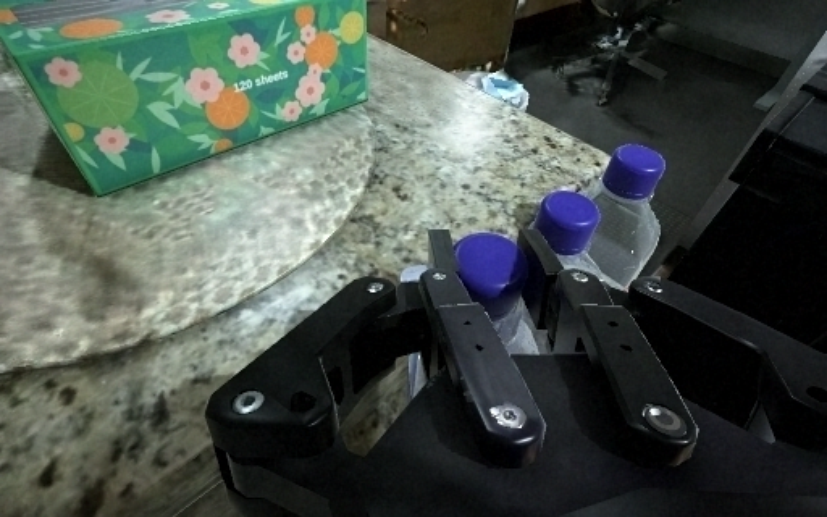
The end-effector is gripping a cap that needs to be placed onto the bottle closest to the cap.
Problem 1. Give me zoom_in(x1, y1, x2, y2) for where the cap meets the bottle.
zoom_in(400, 220, 570, 390)
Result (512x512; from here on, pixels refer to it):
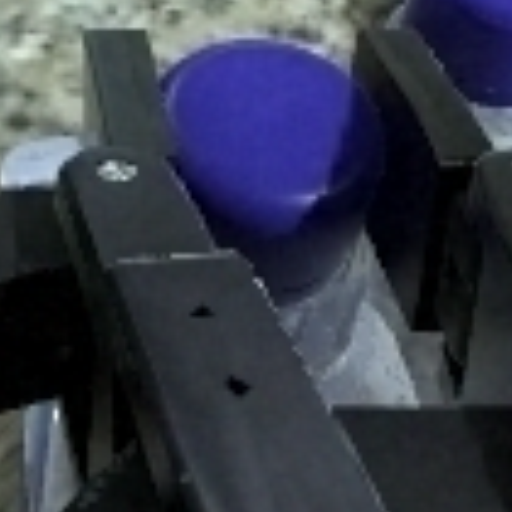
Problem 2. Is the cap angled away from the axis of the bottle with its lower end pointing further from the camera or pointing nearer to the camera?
further
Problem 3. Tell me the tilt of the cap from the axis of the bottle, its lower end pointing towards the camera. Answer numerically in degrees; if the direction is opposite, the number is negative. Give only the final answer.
-3
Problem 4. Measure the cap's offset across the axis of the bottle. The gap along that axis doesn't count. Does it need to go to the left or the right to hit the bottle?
right
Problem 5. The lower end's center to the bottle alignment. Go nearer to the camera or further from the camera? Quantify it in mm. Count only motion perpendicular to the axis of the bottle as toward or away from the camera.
3.2 mm further
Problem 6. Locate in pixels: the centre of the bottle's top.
[289, 234]
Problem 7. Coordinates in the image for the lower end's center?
[241, 215]
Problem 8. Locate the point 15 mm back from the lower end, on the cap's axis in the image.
[261, 143]
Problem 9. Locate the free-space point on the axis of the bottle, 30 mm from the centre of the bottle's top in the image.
[339, 75]
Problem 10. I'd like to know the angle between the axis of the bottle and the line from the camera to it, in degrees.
40
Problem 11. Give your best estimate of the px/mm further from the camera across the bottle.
5.7
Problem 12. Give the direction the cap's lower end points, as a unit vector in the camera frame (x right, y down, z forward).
[-0.05, 0.64, 0.77]
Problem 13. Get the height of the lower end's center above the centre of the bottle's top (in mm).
4.5
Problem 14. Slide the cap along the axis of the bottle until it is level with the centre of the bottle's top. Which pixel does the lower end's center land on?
[235, 236]
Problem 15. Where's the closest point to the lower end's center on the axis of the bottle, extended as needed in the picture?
[296, 212]
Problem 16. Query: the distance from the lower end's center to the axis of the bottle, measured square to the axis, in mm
7.4
